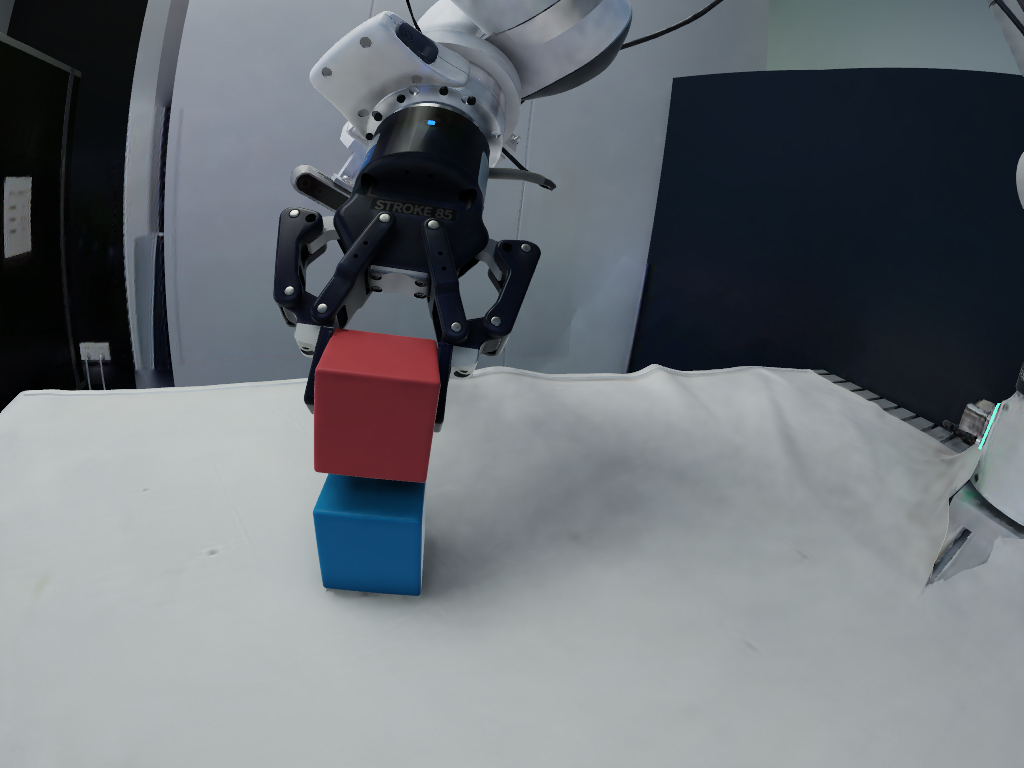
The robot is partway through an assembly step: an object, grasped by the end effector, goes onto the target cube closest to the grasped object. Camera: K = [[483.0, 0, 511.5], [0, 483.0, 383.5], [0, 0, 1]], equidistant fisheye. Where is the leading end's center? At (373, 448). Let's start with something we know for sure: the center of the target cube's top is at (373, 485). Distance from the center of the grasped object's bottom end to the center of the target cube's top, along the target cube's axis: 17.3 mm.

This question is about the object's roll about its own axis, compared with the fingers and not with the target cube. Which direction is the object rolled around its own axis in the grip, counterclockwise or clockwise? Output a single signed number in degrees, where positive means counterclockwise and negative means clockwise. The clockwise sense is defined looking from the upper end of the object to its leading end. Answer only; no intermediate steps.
5
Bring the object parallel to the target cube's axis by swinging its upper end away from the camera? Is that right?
yes
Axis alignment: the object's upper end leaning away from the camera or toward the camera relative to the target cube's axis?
toward
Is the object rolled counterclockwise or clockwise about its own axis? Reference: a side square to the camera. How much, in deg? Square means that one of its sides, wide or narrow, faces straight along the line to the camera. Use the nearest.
clockwise, 2°
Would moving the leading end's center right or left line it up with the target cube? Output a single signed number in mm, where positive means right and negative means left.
-0.2
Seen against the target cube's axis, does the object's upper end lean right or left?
right
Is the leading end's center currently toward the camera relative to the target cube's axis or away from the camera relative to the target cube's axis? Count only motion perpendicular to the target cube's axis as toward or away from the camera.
away
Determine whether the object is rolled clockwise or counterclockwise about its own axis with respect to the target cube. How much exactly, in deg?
counterclockwise, 5°
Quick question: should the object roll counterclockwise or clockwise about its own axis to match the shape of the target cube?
clockwise
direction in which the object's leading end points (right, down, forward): [-0.20, 0.90, 0.40]
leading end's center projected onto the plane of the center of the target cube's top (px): (373, 479)
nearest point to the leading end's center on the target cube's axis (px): (373, 454)
